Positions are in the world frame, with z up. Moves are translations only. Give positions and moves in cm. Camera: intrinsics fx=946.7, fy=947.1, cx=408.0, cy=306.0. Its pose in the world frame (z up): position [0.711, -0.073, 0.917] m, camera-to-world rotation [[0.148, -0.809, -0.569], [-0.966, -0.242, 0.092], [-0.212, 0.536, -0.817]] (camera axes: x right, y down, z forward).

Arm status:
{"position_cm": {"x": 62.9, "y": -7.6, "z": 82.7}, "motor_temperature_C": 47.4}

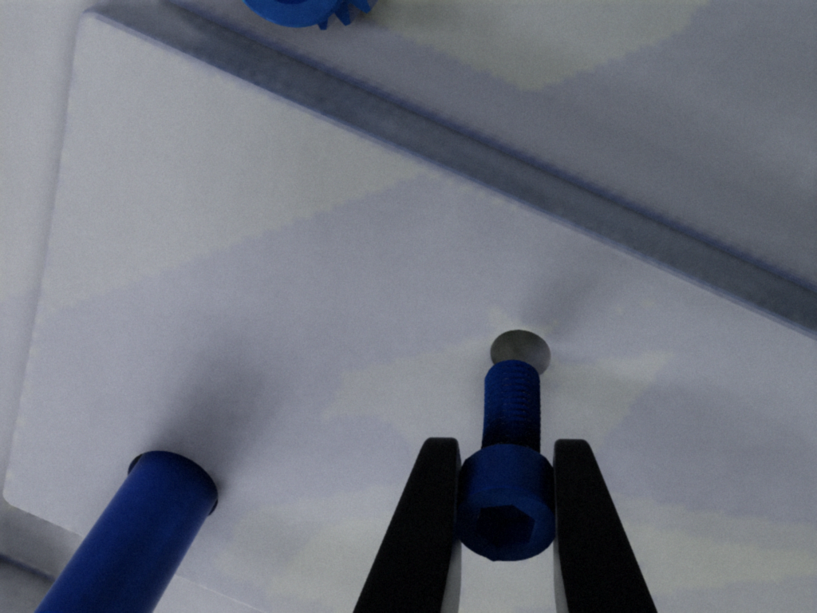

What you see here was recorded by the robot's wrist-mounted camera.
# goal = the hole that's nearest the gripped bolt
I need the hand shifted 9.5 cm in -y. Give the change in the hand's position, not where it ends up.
{"x": 0.0, "y": -9.5, "z": 0.0}
